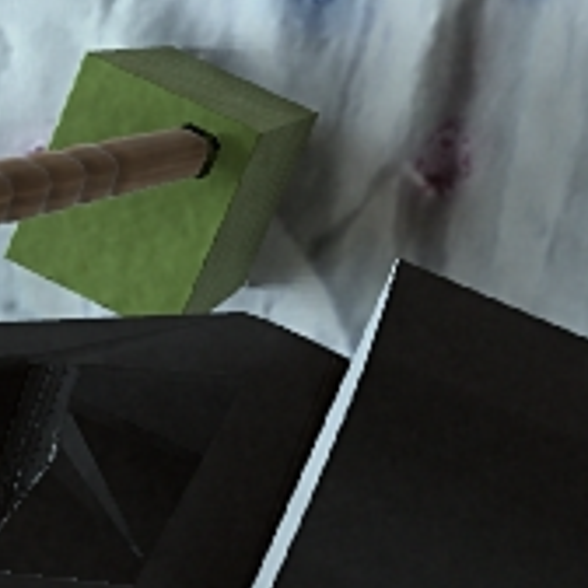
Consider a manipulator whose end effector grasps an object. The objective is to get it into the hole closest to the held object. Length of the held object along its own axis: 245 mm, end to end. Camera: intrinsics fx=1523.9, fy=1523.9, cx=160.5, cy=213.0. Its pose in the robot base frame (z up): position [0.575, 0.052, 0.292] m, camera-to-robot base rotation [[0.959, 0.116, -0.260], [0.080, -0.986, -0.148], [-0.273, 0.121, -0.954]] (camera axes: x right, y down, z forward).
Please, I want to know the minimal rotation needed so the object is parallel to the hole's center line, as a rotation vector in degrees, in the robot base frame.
[-2, 11, 0]
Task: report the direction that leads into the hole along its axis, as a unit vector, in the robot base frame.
[0.00, 0.00, -1.00]
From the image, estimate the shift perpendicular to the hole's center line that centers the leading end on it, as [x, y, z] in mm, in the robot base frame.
[0.1, -0.1, 0.0]
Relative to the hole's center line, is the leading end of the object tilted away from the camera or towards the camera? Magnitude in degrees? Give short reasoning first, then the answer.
Leading end at [187, 152]
50 mm back along its center line: [13, 190]
If it were straight, that would be at [85, 184]
The difference has a component of 72.4 px away from the camera
At about 7.34 px/mm, that's 72.4 / 7.34 = 9.9 mm
Its rear end leans asin(9.9 / 50) = 11° that way, so its leading end points towards the camera
Answer: 11 degrees towards
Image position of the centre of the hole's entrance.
[193, 151]
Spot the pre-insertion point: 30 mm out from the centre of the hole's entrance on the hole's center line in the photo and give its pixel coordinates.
[139, 168]
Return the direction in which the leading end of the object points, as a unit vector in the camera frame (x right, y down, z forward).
[0.46, -0.13, 0.88]
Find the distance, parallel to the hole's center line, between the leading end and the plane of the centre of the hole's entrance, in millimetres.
3.4 mm
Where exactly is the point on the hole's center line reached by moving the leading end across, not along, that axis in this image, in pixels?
[187, 152]
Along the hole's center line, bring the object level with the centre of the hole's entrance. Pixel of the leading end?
[192, 150]
